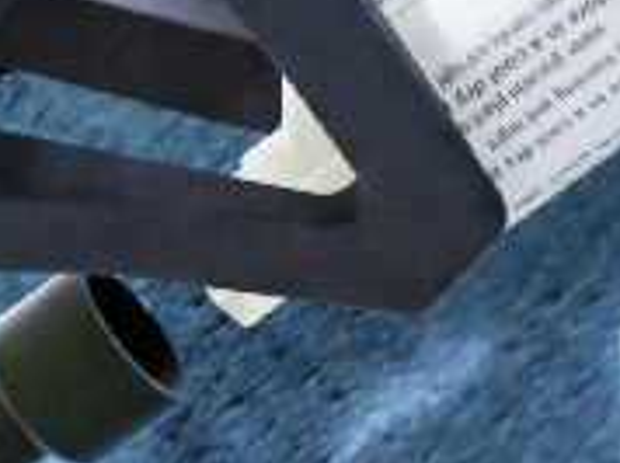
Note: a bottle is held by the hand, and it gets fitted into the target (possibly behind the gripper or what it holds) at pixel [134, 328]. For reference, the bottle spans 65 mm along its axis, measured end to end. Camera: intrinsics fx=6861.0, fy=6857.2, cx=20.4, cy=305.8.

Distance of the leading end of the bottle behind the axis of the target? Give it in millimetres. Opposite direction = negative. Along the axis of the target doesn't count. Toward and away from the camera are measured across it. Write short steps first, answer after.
Leading end at (213, 271), target at (134, 328)
Gap along the axis ≈ 11.5 mm
Pushed straight in, it lands at (124, 337)
Its miss has a component of 13.9 px toward the viewer
Scale that way ≈ 2.77 px/mm
Offset = 13.9 / 2.77 = 5.0 mm
=> -5.0
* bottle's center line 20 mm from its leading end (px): (370, 156)
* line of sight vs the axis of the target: 74°
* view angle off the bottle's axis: 75°
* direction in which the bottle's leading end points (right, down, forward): [-0.77, 0.57, 0.29]
